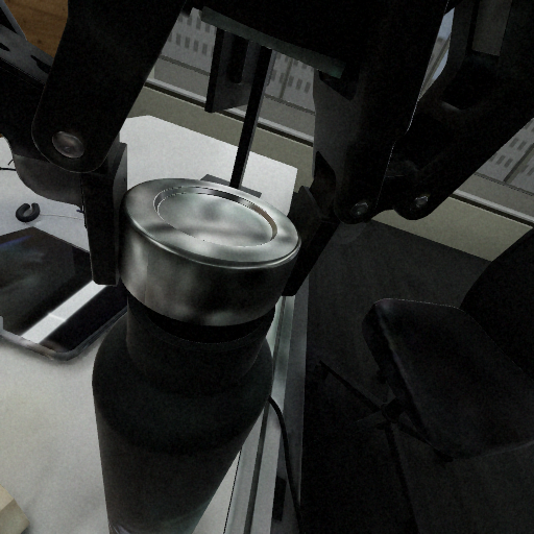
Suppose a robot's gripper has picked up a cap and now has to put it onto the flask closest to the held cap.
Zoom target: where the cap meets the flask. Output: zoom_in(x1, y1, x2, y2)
zoom_in(60, 130, 330, 400)
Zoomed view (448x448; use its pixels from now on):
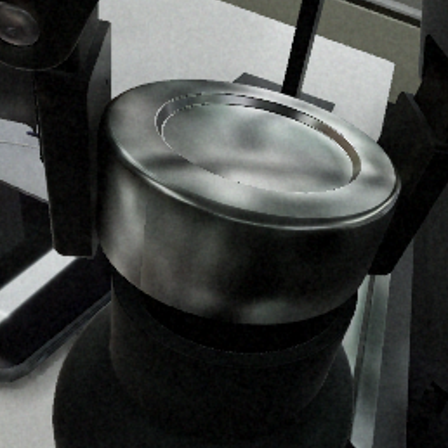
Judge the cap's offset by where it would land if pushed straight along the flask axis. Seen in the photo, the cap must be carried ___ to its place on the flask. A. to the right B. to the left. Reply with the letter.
A
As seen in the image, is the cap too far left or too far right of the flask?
Too far left
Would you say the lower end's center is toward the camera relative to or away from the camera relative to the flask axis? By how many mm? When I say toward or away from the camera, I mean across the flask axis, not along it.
Away, 9.3 mm
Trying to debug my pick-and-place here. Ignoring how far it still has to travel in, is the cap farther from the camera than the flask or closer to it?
Farther
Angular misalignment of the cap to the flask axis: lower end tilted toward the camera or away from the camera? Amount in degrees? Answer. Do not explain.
Toward, 2°
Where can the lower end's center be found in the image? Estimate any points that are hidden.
(244, 227)
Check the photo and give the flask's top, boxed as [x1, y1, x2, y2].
[110, 196, 358, 366]
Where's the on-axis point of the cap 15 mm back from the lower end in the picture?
(257, 167)
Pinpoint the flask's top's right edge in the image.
(359, 288)
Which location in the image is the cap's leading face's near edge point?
(221, 323)
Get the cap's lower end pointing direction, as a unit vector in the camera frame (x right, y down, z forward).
[-0.30, 0.80, 0.53]
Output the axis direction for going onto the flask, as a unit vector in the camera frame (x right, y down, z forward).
[-0.29, 0.78, 0.55]
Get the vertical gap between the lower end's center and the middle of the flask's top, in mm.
2.6 mm
